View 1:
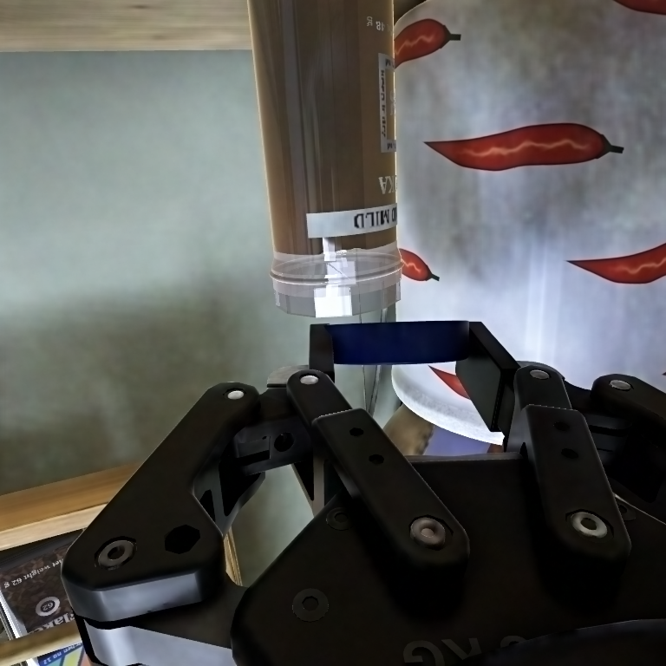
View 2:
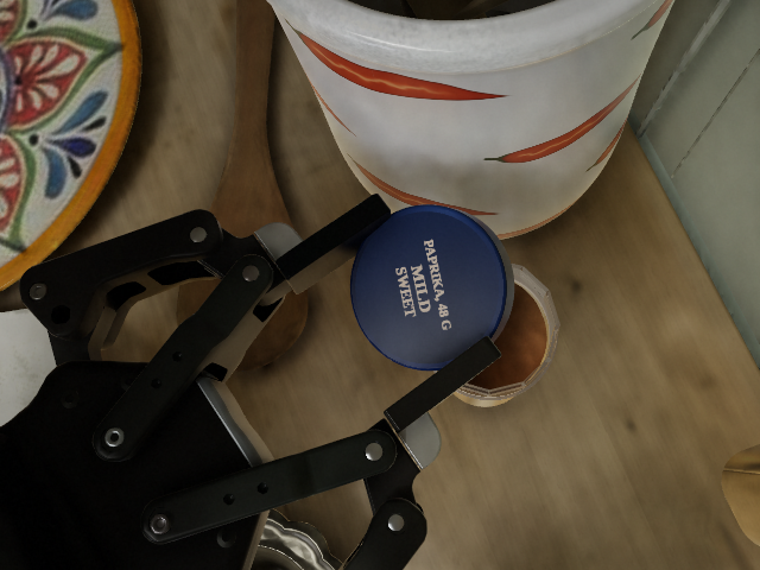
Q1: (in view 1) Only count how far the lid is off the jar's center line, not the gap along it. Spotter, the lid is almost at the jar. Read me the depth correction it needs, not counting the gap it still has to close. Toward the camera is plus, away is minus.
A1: -5.0 mm
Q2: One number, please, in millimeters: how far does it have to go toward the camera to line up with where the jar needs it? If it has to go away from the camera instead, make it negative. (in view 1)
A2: -5.0 mm
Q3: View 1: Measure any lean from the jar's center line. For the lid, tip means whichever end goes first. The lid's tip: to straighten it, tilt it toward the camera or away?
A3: Toward, by 19°.
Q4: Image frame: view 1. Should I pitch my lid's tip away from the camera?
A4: No.
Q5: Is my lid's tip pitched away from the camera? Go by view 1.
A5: Yes.
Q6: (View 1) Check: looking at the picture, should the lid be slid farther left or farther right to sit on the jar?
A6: Farther left
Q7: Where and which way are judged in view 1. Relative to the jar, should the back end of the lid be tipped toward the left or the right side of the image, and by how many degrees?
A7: Toward the right side, 2 degrees
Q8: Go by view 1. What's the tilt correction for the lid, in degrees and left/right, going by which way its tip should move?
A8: 2° left
